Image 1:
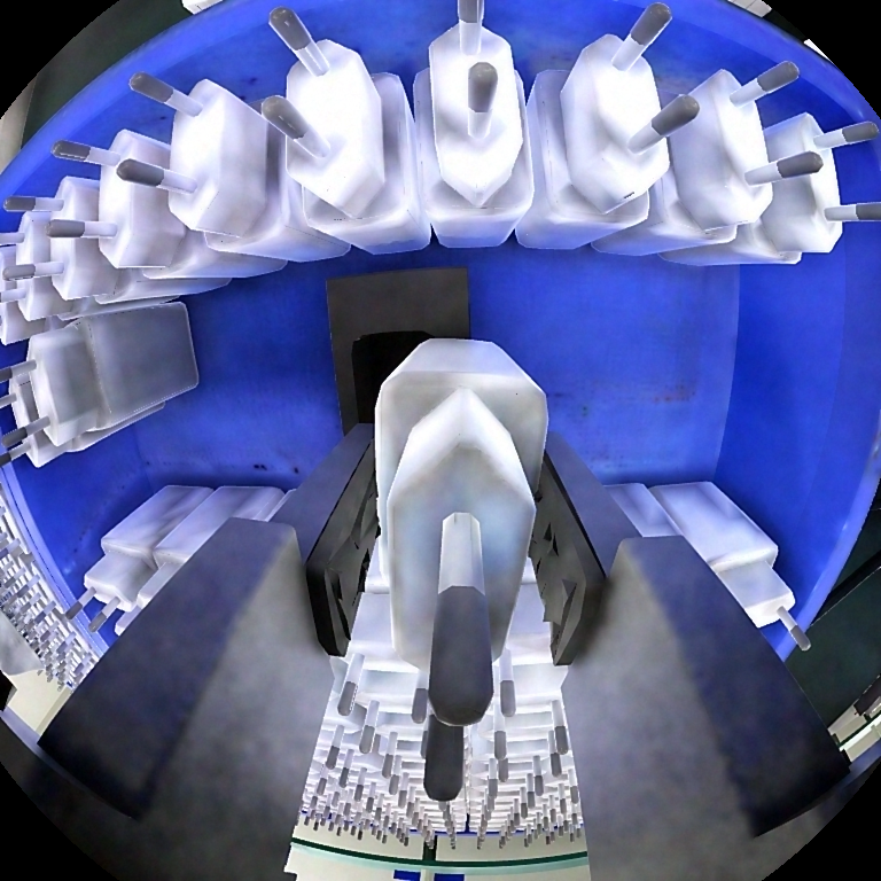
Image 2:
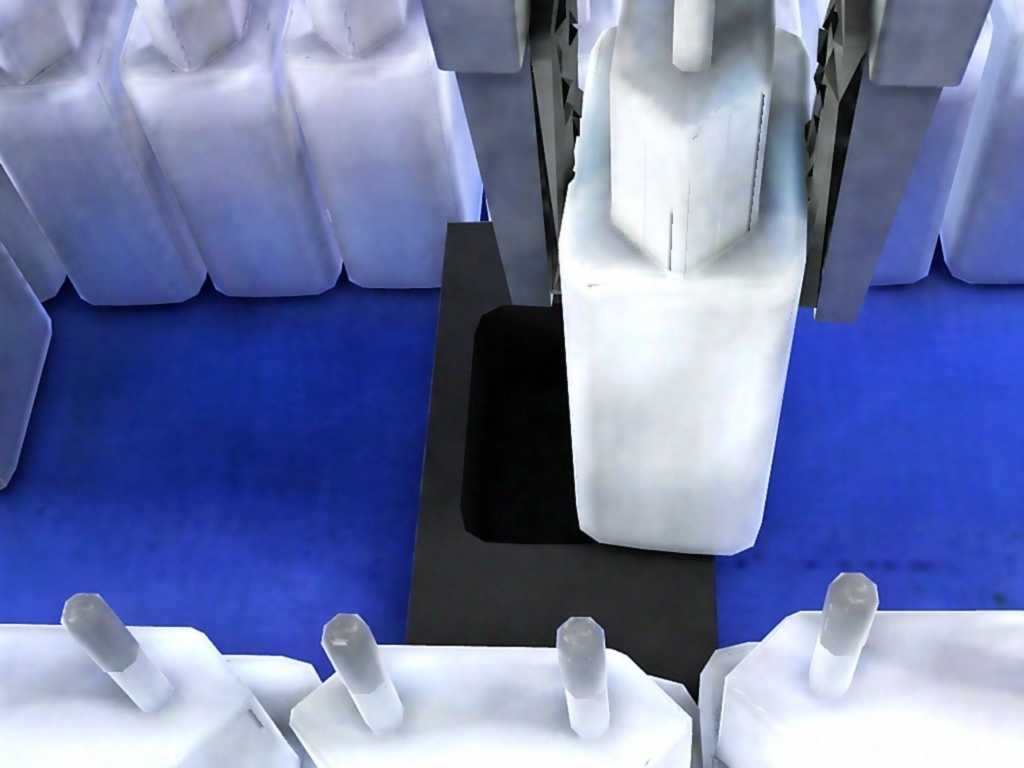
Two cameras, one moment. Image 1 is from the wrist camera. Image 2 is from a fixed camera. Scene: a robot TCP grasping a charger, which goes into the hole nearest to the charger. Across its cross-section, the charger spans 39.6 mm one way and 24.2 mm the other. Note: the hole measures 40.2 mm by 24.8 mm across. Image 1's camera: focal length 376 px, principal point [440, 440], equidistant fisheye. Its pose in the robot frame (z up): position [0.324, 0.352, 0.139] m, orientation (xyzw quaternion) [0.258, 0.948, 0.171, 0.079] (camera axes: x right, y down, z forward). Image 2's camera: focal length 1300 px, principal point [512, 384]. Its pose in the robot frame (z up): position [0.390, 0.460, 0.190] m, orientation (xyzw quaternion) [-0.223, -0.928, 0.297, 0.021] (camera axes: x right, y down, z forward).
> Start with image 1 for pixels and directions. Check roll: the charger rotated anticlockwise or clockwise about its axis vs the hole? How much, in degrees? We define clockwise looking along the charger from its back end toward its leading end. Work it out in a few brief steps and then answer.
Across its leading end, its midline runs from [414, 406] to [499, 411]
Matched to the hole, that would run from [414, 410] to [499, 407]
So it's rolled about 6° clockwise
=> 6 degrees clockwise

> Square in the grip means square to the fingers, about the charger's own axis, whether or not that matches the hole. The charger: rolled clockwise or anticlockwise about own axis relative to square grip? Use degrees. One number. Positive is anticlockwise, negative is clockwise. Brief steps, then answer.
Across its leading end, its midline runs from [414, 406] to [499, 411]
Square in the fingers, that would run from [414, 407] to [499, 410]
So it's rolled about 1° clockwise
=> -1

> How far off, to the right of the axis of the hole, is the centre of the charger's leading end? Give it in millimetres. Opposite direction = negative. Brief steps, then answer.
Leading end at [457, 408], hole at [397, 401]
Gap along the axis ≈ 0.8 mm
Pushed straight in, it lands at [457, 407]
Its miss has a component of 58.2 px to the right
Scale that way ≈ 3.49 px/mm
Offset = 58.2 / 3.49 = 16.7 mm
=> 16.7

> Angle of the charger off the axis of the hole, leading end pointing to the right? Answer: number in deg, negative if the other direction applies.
-1

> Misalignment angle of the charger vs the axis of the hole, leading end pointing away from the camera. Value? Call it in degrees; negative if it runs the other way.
1

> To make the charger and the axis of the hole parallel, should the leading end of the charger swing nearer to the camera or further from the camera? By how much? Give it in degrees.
1 degree nearer
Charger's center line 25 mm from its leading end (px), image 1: [456, 439]
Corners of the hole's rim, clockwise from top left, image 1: [349, 335], [437, 329], [444, 464], [364, 465]
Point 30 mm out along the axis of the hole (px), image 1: [374, 439]
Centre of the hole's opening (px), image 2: [554, 416]
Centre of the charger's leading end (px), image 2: [676, 427]
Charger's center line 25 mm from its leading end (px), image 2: [682, 315]
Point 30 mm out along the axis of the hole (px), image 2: [538, 283]
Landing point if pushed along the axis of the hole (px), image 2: [676, 430]

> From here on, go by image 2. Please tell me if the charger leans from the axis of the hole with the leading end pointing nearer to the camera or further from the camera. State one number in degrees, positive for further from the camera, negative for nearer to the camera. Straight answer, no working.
-1
